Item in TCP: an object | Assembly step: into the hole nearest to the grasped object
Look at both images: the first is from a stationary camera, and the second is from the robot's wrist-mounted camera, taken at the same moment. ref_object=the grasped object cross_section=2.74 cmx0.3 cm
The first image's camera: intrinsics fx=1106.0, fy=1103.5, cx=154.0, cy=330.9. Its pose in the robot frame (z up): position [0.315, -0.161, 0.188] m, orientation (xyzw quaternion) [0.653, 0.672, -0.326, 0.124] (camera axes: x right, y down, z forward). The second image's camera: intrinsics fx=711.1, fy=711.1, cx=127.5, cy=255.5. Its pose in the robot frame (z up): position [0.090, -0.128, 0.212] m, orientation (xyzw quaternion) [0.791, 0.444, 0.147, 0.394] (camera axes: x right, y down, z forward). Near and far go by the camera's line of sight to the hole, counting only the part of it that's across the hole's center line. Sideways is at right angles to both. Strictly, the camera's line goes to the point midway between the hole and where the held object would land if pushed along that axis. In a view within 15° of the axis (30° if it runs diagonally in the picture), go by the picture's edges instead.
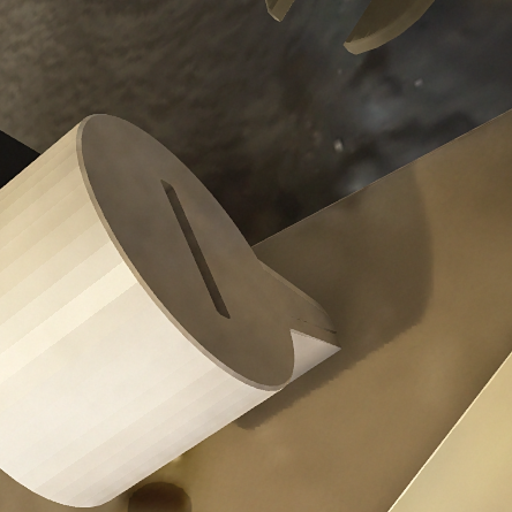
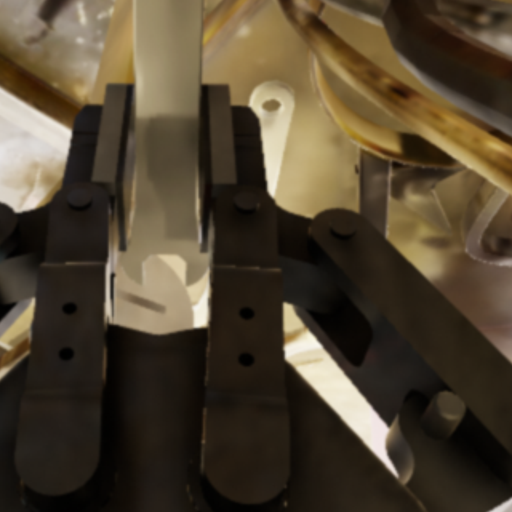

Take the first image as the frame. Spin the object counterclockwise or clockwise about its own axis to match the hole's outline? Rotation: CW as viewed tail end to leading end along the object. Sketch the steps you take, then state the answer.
Across its leading end, its midline runs from [262, 12] to [362, 55]
Matched to the hole, that would run from [263, 13] to [361, 54]
So it's rolled about 2° counterclockwise
Answer: clockwise

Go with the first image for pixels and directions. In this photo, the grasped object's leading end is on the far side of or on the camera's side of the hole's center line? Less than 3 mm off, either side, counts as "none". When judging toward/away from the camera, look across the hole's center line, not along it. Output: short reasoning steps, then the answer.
The first image: leading end at [310, 33], hole at [194, 246]
The second image: leading end at [164, 283], hole at [131, 298]
Let g be the gap along the axis, d the offset away from the first image's camera, and s the offset downward in the first image
s ≈ -14.6 mm
In the first image it looks 30.3 mm out along the axis: 0.95 g + 0.32 d + 0.01 s = 30.3
In the second image it looks 4.8 mm across the axis (right is positive): -0.91 d + 0.42 s = 4.8
Solving: g = 36.1 mm, d = -12.0 mm
Answer: camera's side

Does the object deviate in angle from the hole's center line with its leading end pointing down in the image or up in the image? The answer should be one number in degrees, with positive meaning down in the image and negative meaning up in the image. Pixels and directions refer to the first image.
+20

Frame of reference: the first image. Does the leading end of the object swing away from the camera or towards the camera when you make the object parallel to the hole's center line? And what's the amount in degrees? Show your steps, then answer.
If it were straight, the object would be seen about 82° from end-on
It's seen about 101° from end-on
Its tail end leans 101 - 82 = 19° away from the camera, so its leading end points towards the camera
Answer: away, 19 degrees

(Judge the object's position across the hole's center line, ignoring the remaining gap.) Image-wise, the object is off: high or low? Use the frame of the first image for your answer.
High

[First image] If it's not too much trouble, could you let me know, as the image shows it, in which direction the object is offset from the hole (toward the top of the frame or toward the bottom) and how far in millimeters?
Toward the top of the frame, 14.6 mm
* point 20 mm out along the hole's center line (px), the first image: [293, 173]
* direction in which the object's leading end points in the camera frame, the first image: [-0.53, 0.84, 0.10]
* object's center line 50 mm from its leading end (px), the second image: [166, 163]
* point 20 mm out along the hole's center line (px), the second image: [156, 269]
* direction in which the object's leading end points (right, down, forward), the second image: [0.03, 0.66, 0.75]
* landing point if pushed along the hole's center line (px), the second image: [117, 336]
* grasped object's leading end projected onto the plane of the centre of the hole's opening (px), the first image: [116, 187]

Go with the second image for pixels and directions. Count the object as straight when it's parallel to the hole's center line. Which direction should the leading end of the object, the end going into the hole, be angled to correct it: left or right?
left
